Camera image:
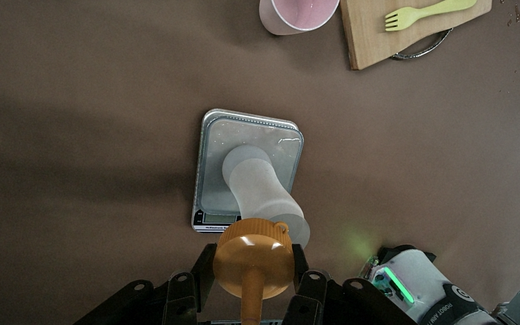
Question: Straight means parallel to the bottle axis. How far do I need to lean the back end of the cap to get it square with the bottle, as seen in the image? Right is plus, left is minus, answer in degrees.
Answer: 13°
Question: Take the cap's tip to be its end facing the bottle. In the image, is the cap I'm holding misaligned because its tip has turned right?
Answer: Yes
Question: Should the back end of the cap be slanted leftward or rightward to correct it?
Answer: It should be slanted rightward.
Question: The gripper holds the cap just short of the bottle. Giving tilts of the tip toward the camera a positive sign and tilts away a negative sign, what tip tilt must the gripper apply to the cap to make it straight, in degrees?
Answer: +7°
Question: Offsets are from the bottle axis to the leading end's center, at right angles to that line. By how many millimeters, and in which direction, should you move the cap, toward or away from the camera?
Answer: 9 mm away from the camera
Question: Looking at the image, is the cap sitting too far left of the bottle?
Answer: Yes
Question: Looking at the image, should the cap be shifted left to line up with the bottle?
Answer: No
